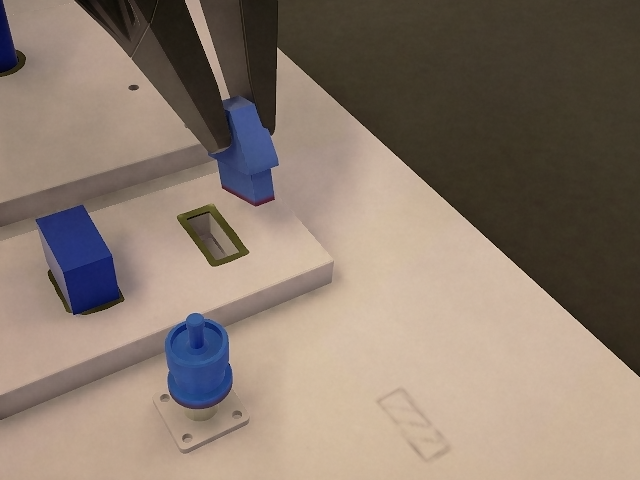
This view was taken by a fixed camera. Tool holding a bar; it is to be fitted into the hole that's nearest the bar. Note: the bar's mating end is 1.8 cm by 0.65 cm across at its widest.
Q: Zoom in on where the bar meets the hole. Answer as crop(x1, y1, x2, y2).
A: crop(120, 40, 390, 310)
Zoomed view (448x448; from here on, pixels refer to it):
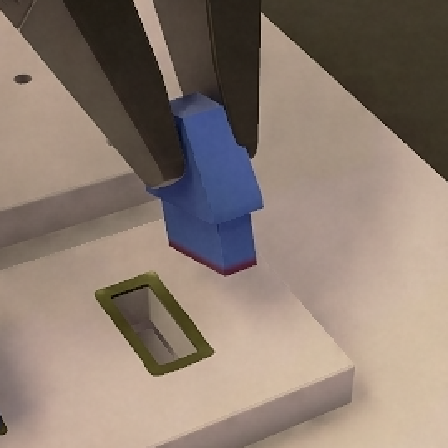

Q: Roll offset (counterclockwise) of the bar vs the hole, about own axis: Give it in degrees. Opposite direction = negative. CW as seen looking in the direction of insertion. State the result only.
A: +6

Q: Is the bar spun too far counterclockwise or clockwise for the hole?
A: Counterclockwise

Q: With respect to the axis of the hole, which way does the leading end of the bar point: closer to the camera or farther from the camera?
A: closer

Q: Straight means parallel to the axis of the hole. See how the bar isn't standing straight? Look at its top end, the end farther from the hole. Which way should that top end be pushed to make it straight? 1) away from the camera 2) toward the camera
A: 2

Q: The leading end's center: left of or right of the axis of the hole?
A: right

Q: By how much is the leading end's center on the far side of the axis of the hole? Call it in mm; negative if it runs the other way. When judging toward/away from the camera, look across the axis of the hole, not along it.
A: +6.9

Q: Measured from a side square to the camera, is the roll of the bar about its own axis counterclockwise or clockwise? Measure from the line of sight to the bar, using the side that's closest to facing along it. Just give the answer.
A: counterclockwise

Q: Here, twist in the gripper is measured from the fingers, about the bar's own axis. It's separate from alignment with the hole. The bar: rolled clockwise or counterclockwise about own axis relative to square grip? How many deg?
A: counterclockwise, 8 deg
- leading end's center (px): (211, 255)
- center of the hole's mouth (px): (153, 323)
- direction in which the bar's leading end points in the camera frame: [0.08, 0.88, 0.47]
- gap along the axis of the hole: 8.8 mm
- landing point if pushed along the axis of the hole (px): (212, 294)
